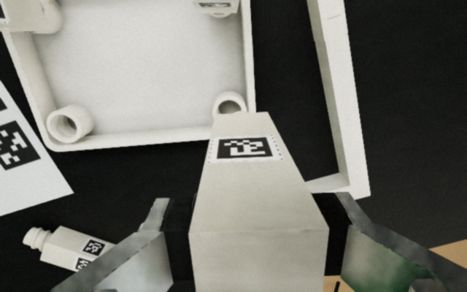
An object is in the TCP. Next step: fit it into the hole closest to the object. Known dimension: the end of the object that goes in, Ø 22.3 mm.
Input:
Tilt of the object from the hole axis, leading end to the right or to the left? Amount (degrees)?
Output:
0 degrees

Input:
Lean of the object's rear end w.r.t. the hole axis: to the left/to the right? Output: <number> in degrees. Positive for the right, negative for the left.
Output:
0

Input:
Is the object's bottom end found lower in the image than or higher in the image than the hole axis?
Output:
Higher

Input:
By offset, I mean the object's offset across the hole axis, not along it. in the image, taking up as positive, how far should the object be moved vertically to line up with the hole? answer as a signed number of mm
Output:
-9.4 mm

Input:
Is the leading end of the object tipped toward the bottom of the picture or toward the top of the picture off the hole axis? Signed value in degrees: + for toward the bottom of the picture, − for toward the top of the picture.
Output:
0
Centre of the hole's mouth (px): (229, 112)
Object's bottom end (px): (240, 124)
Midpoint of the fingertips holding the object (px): (251, 212)
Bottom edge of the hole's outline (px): (229, 125)
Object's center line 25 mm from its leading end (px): (242, 137)
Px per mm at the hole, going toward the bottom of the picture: 1.0

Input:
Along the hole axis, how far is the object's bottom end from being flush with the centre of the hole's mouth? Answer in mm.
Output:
Can't tell exactly from nearly end-on: probably 57 to 83 mm. A side view would help.
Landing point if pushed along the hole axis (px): (238, 102)
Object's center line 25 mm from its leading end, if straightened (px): (242, 137)
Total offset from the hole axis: 12.6 mm
